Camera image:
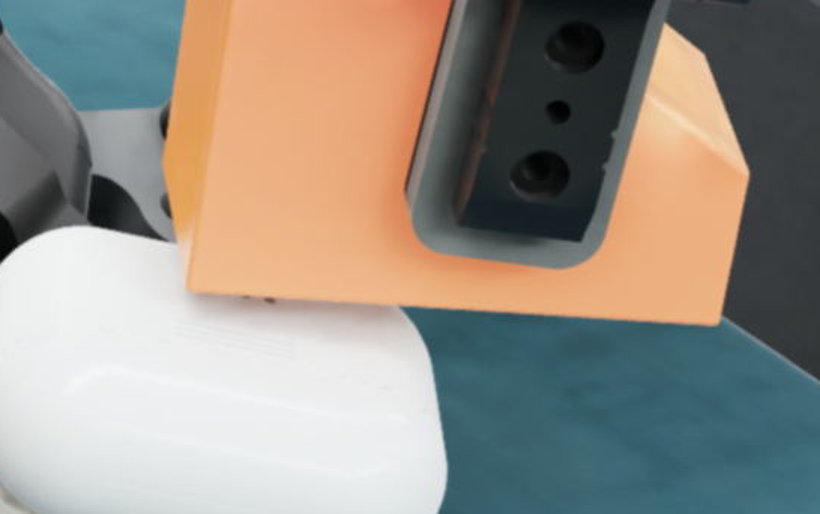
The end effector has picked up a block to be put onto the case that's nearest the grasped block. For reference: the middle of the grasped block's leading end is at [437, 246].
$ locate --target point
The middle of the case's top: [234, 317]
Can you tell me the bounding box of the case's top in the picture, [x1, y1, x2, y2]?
[53, 209, 421, 430]
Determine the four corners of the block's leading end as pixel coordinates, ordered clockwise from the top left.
[161, 166], [674, 201], [719, 328], [185, 294]
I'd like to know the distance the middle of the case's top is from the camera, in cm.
60.6 cm
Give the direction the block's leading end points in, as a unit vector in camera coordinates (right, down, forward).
[-0.16, 0.88, 0.46]
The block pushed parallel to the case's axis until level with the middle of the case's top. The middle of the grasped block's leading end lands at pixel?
[420, 300]
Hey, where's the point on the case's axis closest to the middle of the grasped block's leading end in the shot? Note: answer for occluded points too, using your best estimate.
[250, 262]
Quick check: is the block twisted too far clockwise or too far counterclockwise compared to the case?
counterclockwise
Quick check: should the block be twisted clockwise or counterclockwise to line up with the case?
clockwise
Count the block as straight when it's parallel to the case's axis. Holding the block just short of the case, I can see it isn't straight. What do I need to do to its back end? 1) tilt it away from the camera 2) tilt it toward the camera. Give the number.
1
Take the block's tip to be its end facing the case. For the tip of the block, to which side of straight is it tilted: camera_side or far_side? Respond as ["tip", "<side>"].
["tip", "far_side"]
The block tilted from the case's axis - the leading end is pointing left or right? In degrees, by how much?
6.8 deg right
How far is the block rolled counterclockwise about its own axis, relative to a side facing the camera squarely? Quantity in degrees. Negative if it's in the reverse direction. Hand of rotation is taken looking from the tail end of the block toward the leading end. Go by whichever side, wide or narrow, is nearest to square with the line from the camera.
12.6
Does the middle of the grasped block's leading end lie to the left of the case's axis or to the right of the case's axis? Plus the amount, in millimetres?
20 mm right
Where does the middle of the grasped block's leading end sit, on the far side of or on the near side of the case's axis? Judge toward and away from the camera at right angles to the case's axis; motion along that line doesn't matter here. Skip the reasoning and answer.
far side
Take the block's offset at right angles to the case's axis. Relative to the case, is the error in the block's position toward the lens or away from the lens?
Away from the lens
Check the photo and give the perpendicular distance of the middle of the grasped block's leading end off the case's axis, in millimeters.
27
